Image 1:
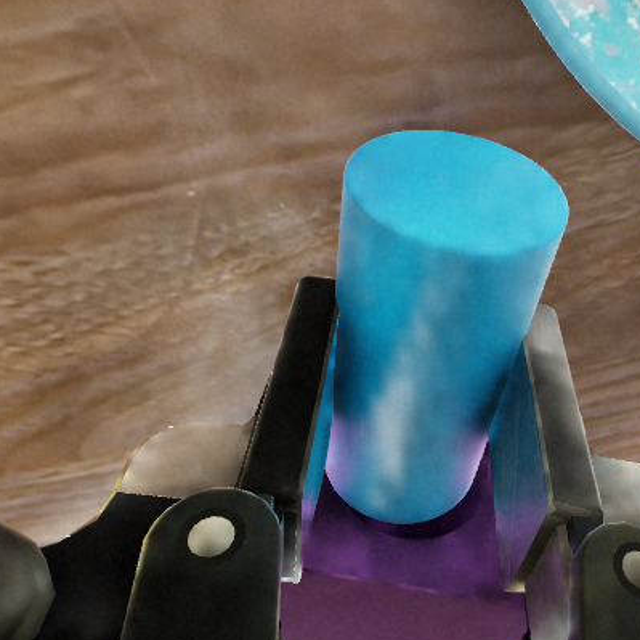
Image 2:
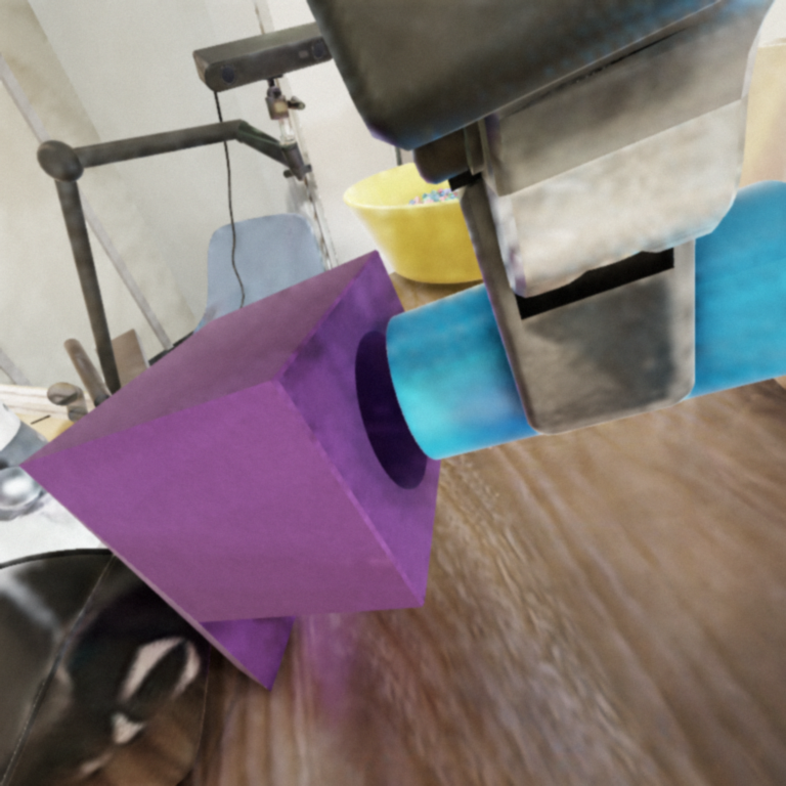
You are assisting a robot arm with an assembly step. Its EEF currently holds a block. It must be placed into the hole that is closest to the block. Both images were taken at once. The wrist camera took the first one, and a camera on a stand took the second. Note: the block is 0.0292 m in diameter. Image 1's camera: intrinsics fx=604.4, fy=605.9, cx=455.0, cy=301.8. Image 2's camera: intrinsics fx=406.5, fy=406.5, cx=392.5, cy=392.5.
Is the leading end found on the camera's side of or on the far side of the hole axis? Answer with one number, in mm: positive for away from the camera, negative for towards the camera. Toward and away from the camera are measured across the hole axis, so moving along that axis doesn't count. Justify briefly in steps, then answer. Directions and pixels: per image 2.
Image 2: leading end at [415, 387], hole at [396, 408]
Image 1: leading end at [400, 454], hole at [411, 462]
Let g be the gap along the axis, d the offset away from image 2's camera, and s the offset downward in image 2
s ≈ -2.9 mm
In image 2 it looks 4.7 mm out along the axis: 0.93 g + 0.36 d + 0.01 s = 4.7
In image 1 it looks -2.4 mm across the axis (right is positive): -0.94 d + 0.33 s = -2.4
Solving: g = 4.5 mm, d = 1.5 mm
=> 1.5

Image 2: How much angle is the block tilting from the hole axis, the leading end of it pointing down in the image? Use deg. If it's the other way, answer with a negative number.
1

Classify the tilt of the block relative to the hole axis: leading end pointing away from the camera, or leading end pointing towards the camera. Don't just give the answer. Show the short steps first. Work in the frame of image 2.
Leading end at [415, 387]
50 mm back along its center line: [705, 299]
If it were straight, that would be at [715, 303]
The difference has a component of 7.9 px away from the camera
At about 2.52 px/mm, that's 7.9 / 2.52 = 3.1 mm
Its tail end leans asin(3.1 / 50) = 4° that way, so its leading end points towards the camera
=> towards
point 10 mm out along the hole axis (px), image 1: [422, 432]
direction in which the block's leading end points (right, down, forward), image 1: [-0.18, 0.74, 0.64]
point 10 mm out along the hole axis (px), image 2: [444, 395]
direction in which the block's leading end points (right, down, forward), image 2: [-0.91, 0.28, 0.30]
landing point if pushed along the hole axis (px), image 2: [395, 393]
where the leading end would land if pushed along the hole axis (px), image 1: [396, 466]

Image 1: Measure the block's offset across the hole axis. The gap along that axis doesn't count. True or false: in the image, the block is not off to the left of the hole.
False

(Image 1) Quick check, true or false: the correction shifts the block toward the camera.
False
